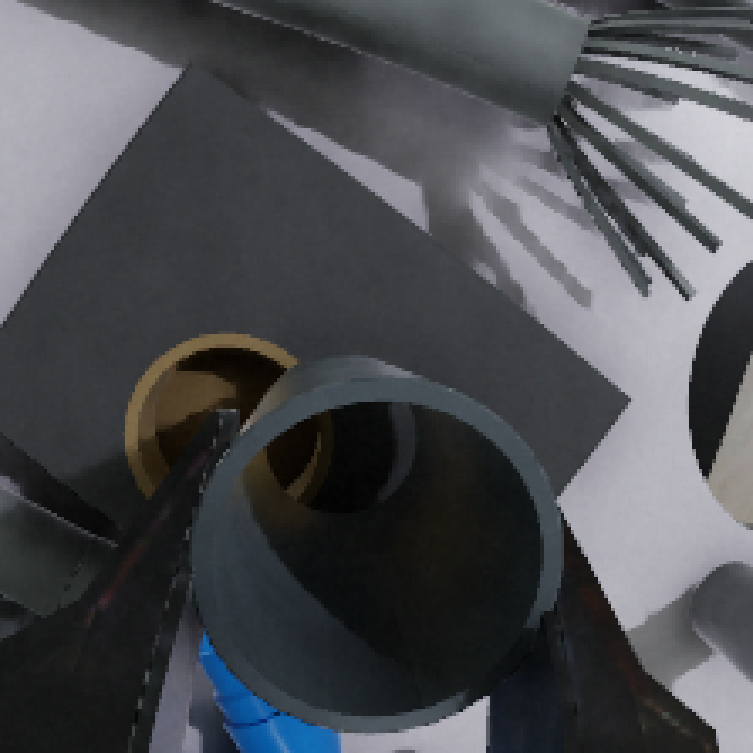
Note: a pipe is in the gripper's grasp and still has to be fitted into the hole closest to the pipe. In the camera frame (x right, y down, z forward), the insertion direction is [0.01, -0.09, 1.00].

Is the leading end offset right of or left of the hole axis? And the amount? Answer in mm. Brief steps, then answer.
Leading end at (340, 439), hole at (227, 439)
Gap along the axis ≈ 7.1 mm
Pushed straight in, it lands at (339, 431)
Its miss has a component of 112.2 px right
Scale that way ≈ 5.68 px/mm
Offset = 112.2 / 5.68 = 19.8 mm
Final answer: 19.8 mm right
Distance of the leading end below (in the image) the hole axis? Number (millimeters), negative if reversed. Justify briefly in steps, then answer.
Leading end at (340, 439), hole at (227, 439)
Gap along the axis ≈ 7.1 mm
Pushed straight in, it lands at (339, 431)
Its miss has a component of 7.8 px up in the image
Scale that way ≈ 5.57 px/mm
Offset = 7.8 / 5.57 = 1.4 mm
Final answer: -1.4
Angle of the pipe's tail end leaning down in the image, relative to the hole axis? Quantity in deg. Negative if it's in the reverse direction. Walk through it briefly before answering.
Leading end at (340, 439)
50 mm back along its center line: (360, 503)
If it were straight, that would be at (355, 530)
The difference has a component of 26.6 px up in the image
At about 9.11 px/mm, that's 26.6 / 9.11 = 2.9 mm
Its tail end leans asin(2.9 / 50) = 3° that way, so its leading end points down in the image
Final answer: -3
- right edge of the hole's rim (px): (320, 439)
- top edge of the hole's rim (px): (226, 346)
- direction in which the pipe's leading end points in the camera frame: [0.01, -0.03, 1.00]
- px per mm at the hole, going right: 5.6
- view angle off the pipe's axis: 8°
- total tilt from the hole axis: 3°
